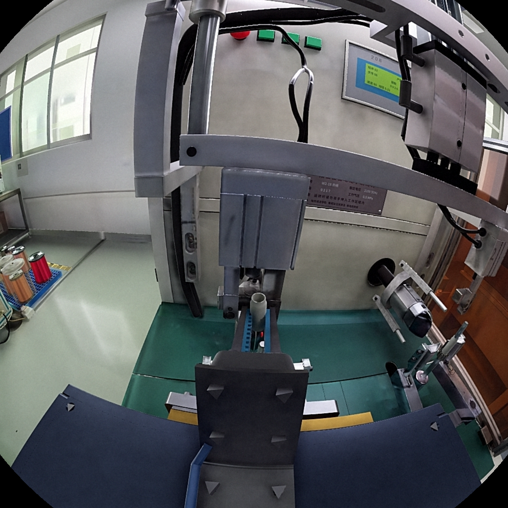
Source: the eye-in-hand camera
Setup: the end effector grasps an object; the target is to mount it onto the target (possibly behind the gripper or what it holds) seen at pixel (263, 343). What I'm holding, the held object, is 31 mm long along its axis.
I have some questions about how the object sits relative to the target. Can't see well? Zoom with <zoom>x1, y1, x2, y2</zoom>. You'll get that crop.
<zoom>190, 280, 290, 380</zoom>
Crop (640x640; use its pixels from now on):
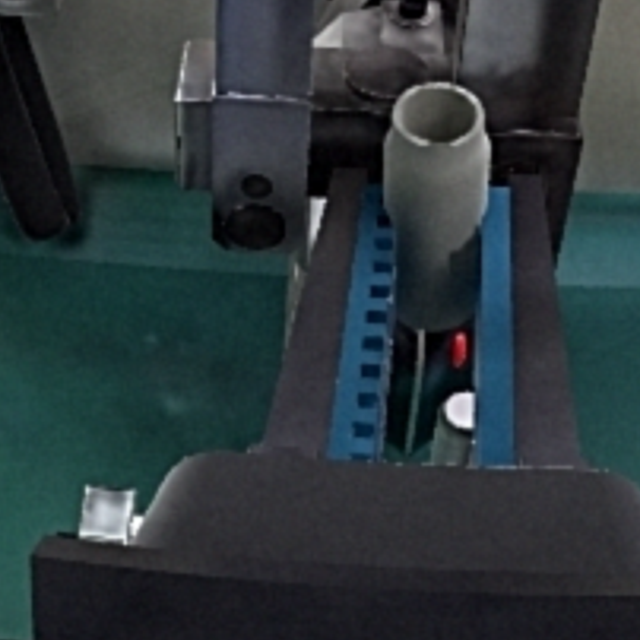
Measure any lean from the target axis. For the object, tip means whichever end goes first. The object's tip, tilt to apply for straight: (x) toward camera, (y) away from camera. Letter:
x
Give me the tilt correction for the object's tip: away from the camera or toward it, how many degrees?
Toward the camera, 6°
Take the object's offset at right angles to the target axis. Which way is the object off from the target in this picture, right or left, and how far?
Left, 6.6 mm
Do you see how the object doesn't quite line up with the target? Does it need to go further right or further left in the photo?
It needs to go further right.
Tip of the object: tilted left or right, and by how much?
Right by 4°
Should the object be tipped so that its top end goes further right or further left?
right
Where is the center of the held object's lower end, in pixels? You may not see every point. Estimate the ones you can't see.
[432, 296]
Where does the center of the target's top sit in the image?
[468, 409]
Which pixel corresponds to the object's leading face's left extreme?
[385, 290]
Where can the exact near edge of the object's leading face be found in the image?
[425, 333]
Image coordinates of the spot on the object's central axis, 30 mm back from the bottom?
[437, 117]
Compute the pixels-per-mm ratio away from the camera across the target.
6.1
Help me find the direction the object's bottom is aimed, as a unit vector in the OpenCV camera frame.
[-0.01, 0.83, 0.56]
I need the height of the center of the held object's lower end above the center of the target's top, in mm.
20.5 mm
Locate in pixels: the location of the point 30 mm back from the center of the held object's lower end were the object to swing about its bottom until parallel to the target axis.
[460, 98]
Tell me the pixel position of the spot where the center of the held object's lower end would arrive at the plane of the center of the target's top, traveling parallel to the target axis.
[416, 404]
